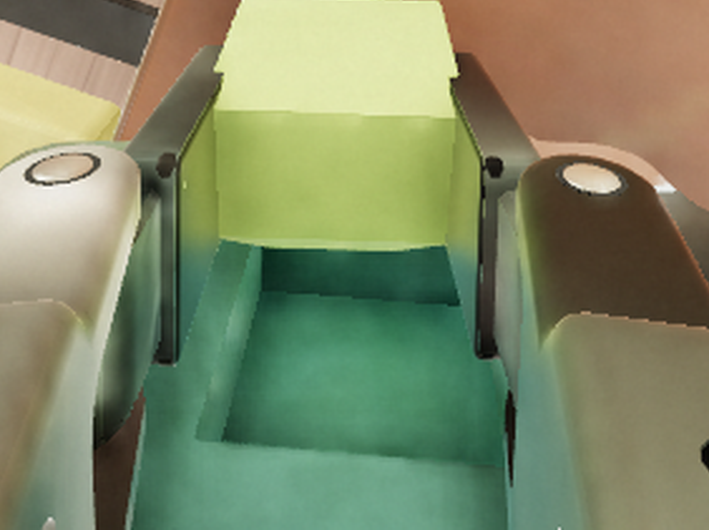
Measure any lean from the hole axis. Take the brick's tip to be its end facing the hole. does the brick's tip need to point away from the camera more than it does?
no

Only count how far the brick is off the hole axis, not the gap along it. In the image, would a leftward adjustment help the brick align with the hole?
No

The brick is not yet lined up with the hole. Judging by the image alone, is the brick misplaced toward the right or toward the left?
Toward the left

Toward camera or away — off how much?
18 mm away from the camera.

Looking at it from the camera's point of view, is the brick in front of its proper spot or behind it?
behind

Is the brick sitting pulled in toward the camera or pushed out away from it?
Pushed out away from the camera, 18 mm.

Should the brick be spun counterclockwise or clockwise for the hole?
Clockwise

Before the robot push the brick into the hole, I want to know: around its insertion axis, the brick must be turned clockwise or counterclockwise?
Clockwise

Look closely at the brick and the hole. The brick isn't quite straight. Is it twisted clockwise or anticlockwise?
anticlockwise
